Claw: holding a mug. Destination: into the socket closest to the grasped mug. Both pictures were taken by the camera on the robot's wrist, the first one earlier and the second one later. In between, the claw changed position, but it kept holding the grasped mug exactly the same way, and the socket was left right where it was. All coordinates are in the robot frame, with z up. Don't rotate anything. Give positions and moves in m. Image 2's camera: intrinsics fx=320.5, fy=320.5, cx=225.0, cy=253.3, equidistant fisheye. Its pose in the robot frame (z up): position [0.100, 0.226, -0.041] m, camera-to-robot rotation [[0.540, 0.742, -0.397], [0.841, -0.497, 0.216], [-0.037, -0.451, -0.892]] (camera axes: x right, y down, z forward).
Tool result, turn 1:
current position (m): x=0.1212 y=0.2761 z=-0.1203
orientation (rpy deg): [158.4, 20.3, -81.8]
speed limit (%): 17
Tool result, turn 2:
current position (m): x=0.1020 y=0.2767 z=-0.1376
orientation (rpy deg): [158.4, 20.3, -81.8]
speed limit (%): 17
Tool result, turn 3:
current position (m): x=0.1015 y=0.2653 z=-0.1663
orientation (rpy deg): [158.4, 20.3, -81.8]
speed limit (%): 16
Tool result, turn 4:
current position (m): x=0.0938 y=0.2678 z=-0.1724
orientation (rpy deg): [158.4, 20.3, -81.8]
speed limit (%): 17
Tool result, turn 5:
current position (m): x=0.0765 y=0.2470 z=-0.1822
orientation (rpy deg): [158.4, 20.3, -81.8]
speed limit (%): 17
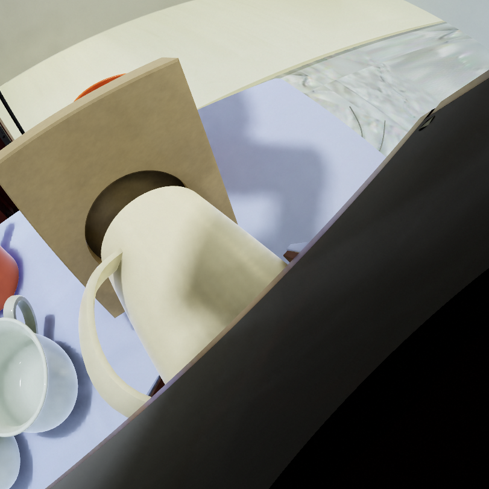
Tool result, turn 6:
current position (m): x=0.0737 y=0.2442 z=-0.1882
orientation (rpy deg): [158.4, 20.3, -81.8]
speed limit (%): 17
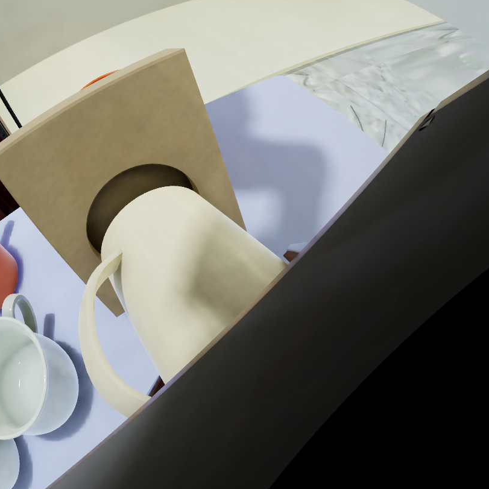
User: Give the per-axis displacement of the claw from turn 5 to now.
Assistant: x=-0.0028 y=-0.0028 z=-0.0060

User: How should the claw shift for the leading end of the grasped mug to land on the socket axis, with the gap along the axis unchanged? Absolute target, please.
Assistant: x=0.0714 y=0.2440 z=-0.1822
